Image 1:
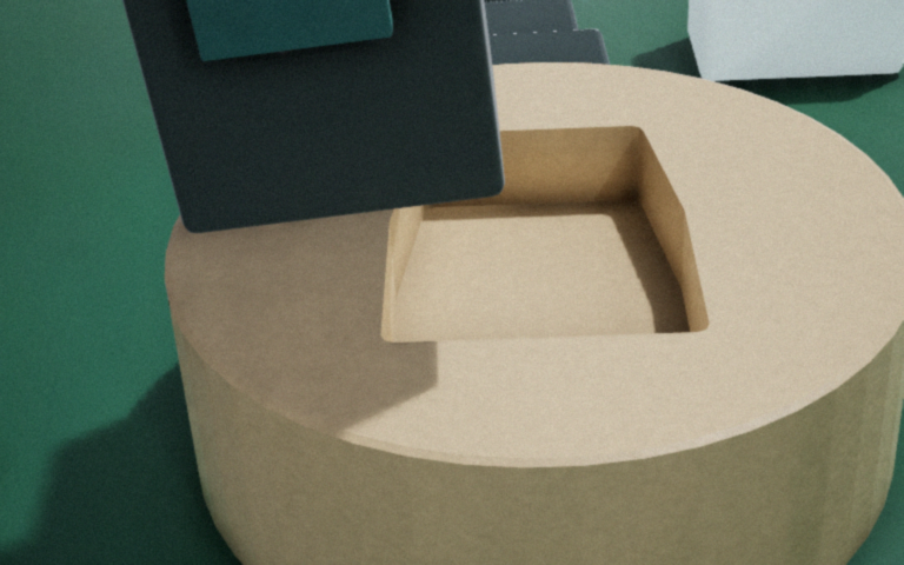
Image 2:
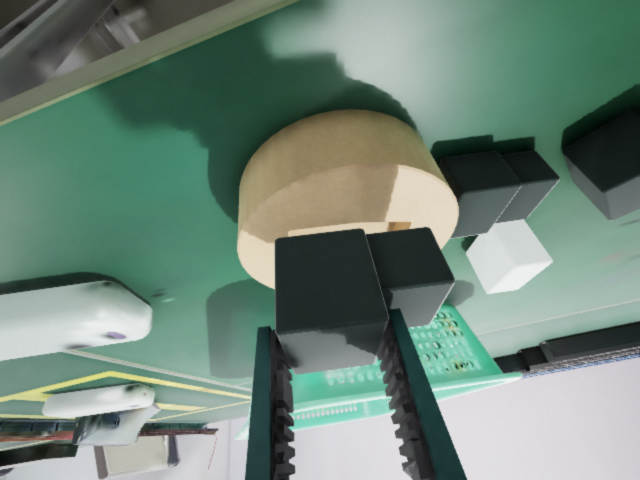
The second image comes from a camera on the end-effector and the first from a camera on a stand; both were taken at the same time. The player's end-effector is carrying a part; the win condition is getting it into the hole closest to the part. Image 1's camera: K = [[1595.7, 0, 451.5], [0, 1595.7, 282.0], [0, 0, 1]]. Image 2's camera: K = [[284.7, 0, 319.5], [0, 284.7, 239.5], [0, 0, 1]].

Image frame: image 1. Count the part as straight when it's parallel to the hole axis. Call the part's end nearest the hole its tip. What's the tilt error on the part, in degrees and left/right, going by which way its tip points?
5° right

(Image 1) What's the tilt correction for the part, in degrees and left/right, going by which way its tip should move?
5° left

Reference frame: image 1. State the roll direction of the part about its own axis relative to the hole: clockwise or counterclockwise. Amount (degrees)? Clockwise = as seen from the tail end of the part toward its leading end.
counterclockwise, 2°

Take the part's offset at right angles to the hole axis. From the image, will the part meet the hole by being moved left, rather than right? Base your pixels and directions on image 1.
No

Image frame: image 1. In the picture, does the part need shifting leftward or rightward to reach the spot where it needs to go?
It needs shifting rightward.

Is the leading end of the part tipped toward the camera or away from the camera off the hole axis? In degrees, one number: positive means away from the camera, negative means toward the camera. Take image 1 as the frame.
1

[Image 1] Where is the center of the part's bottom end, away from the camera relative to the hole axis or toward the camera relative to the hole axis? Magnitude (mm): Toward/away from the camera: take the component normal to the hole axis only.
toward, 4.3 mm

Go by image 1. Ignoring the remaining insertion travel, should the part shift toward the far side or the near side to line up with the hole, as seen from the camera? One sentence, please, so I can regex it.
It should shift toward the far side.
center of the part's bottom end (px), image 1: [349, 112]
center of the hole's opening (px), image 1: [537, 222]
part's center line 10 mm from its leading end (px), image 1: [339, 55]
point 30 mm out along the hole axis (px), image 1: [533, 59]
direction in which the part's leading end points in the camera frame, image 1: [0.13, 0.81, 0.57]
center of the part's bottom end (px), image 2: [352, 261]
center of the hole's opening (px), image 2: [348, 249]
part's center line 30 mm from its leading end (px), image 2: [366, 326]
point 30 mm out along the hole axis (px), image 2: [359, 297]
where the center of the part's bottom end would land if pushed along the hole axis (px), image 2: [342, 219]
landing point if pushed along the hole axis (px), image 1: [362, 246]
